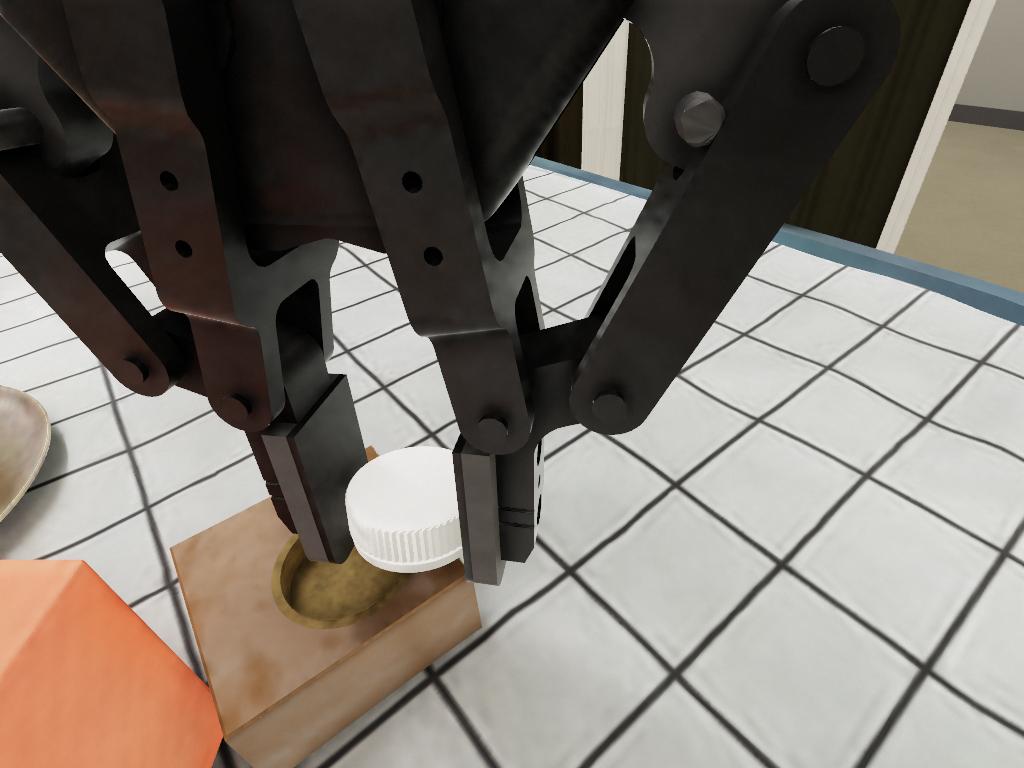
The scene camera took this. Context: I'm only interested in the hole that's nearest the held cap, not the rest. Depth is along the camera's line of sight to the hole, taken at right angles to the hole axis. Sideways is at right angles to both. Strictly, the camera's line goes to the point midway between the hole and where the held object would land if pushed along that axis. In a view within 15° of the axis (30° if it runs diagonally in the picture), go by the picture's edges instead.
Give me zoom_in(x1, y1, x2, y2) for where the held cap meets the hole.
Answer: zoom_in(180, 238, 710, 768)
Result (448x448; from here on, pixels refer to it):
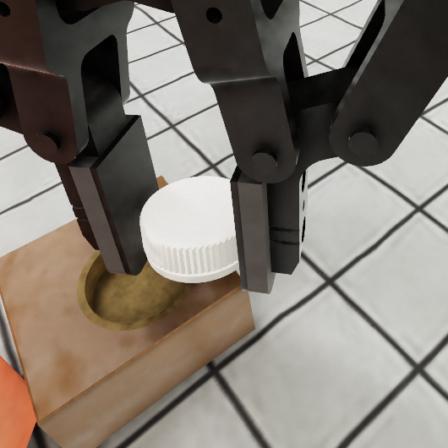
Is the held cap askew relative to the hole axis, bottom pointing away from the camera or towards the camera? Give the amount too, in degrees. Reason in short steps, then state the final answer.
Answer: Bottom at (202, 241)
10 mm back along its center line: (198, 212)
If it were straight, that would be at (195, 218)
The difference has a component of 4.7 px away from the camera
At about 2.94 px/mm, that's 4.7 / 2.94 = 1.6 mm
Its top leans asin(1.6 / 10) = 9° that way, so its bottom points towards the camera
So: towards, 9°
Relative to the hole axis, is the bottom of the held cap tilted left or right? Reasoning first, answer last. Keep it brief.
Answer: Bottom at (202, 241)
10 mm back along its center line: (198, 212)
If it were straight, that would be at (195, 218)
The difference has a component of 5.0 px right
At about 3.98 px/mm, that's 5.0 / 3.98 = 1.3 mm
Its top leans asin(1.3 / 10) = 7° that way, so its bottom points left
So: left
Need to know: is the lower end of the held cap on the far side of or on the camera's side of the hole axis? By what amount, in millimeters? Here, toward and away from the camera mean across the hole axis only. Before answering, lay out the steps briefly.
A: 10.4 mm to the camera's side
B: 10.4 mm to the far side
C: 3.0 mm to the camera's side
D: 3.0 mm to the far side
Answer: Bottom at (202, 241), hole at (139, 272)
Gap along the axis ≈ 14.8 mm
Pushed straight in, it lands at (210, 273)
Its miss has a component of 29.4 px towards the camera
Scale that way ≈ 2.83 px/mm
Offset = 29.4 / 2.83 = 10.4 mm
So: A
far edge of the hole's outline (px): (128, 234)
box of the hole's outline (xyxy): [85, 229, 191, 323]
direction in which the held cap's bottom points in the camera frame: [0.02, 0.89, 0.46]
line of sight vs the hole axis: 38°
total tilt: 12°
